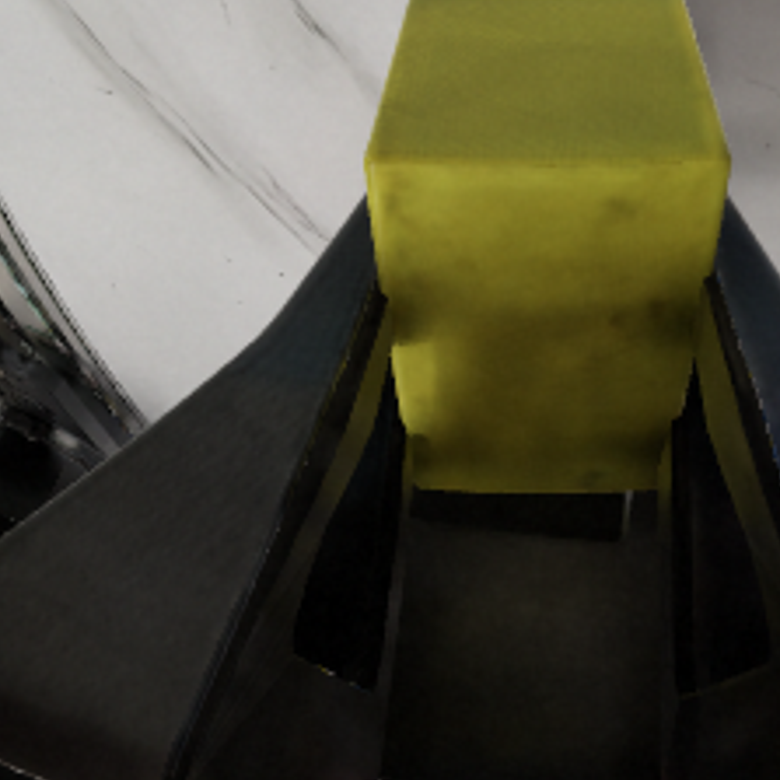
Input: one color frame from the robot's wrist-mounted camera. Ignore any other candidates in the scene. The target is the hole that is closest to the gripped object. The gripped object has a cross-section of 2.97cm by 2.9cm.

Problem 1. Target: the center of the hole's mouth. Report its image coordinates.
[517, 432]

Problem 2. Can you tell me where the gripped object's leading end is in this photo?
[539, 406]

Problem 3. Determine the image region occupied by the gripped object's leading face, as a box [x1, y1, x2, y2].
[412, 323, 664, 491]

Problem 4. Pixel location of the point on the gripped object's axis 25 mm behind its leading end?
[542, 292]

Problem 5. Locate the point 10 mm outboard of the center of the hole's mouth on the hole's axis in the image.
[516, 407]

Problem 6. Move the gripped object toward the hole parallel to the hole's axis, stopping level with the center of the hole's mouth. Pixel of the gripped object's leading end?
[539, 430]

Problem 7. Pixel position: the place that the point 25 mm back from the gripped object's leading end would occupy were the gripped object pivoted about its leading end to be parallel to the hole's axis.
[540, 323]

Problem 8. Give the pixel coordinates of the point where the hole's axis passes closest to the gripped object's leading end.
[516, 407]

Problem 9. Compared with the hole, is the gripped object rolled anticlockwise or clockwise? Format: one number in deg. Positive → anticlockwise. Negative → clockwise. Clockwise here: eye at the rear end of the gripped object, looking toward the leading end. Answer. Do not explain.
7.1

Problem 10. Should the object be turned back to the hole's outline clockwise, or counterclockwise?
clockwise

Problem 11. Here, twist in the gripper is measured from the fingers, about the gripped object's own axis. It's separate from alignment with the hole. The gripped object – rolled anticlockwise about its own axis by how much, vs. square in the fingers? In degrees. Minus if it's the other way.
0.7

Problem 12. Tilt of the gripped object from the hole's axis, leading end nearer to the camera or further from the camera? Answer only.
nearer

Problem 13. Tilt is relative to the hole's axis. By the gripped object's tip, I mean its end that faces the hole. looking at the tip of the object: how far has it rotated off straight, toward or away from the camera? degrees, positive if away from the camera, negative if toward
-10.0°
